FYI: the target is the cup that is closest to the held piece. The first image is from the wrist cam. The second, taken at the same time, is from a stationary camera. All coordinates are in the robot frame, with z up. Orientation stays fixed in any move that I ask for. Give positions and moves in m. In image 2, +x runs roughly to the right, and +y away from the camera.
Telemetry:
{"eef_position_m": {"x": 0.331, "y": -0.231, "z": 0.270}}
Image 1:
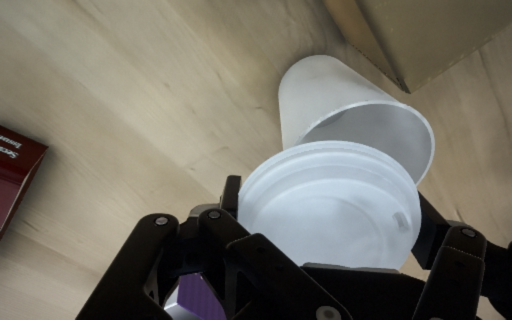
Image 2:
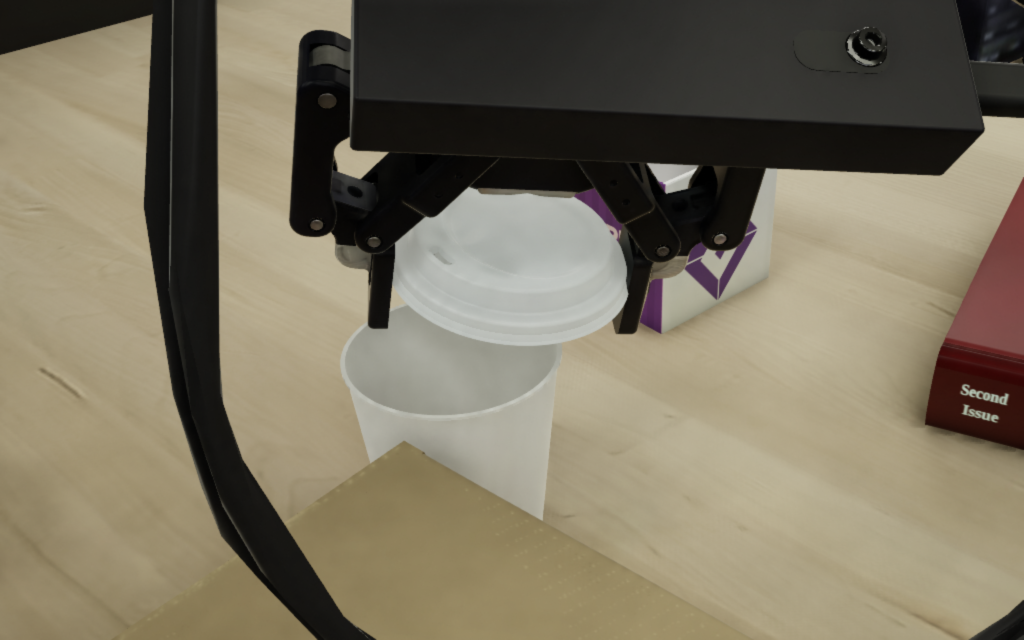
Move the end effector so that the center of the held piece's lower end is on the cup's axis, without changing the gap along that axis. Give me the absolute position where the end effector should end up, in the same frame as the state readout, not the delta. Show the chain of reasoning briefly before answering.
Now at {"x": 0.331, "y": -0.231, "z": 0.270}
Move by {"x": -0.021, "y": -0.013, "z": 0.000}
x: 0.331 - 0.021 = 0.310
y: -0.231 - 0.013 = -0.244
z: 0.270 + 0.000 = 0.270
So: {"x": 0.310, "y": -0.244, "z": 0.270}
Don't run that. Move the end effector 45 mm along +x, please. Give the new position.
{"x": 0.376, "y": -0.231, "z": 0.270}
